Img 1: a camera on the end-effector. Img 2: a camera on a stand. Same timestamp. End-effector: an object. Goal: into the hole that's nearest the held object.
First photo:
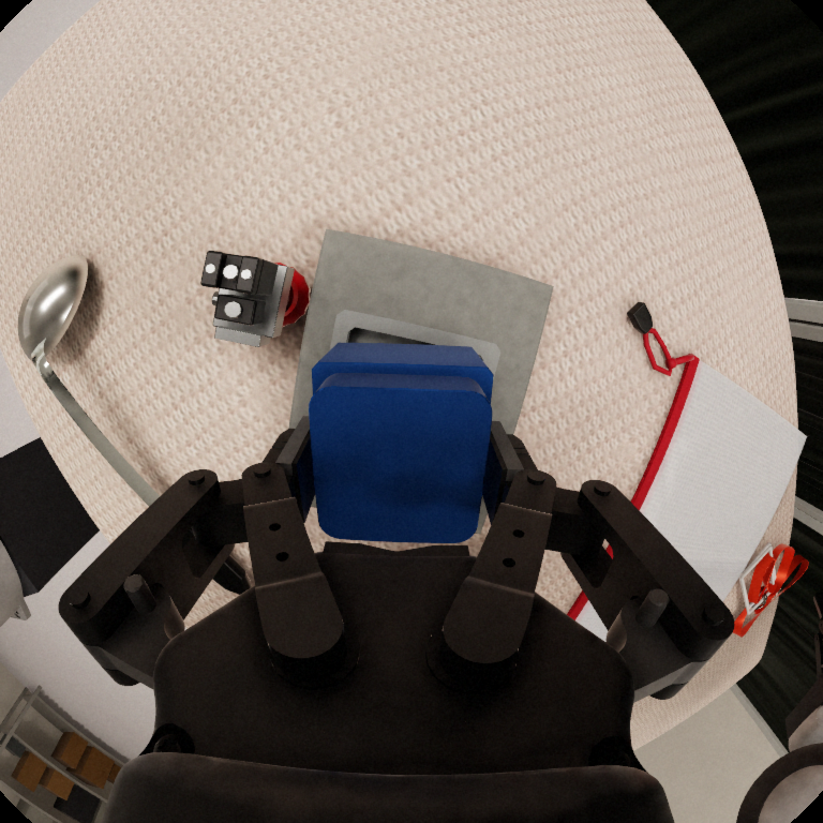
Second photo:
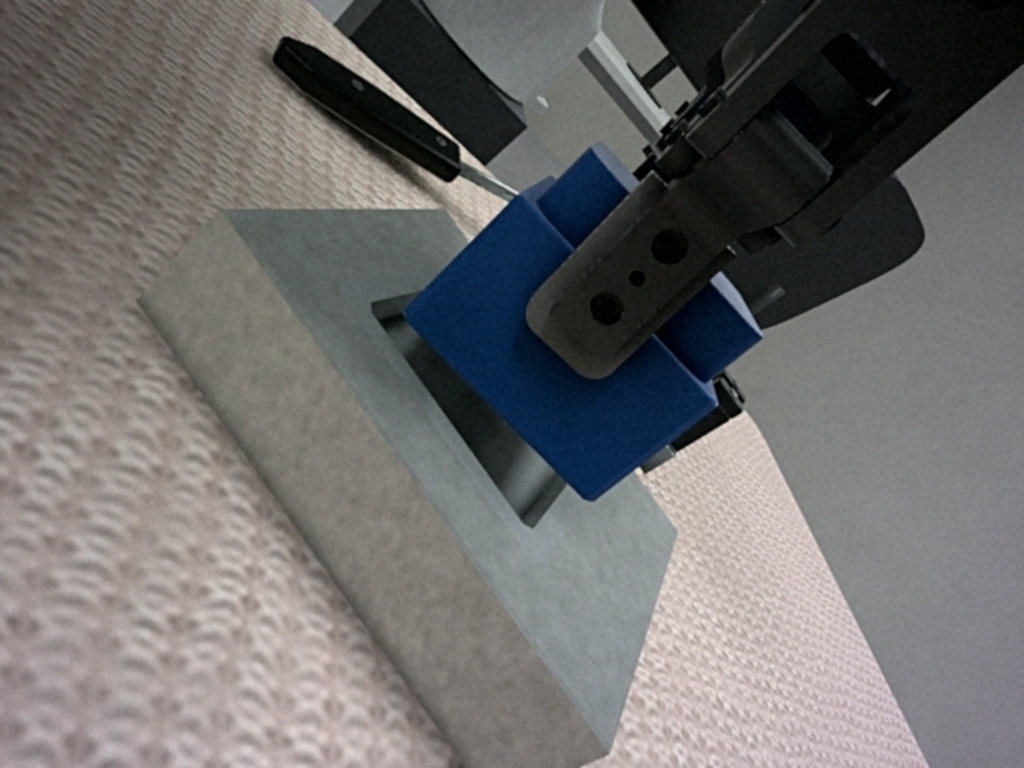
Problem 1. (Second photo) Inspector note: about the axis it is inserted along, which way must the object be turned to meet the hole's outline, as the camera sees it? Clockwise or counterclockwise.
clockwise
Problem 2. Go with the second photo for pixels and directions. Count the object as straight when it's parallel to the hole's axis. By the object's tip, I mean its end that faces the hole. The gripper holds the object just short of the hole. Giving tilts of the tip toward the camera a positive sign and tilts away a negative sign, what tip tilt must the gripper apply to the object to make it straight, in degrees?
-3.2°
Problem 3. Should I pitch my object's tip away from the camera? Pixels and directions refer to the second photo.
Yes.
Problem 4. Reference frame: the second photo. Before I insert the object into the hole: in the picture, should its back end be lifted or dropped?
Dropped
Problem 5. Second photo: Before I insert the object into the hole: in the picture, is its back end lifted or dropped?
Lifted
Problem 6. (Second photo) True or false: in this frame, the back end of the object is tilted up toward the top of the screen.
True
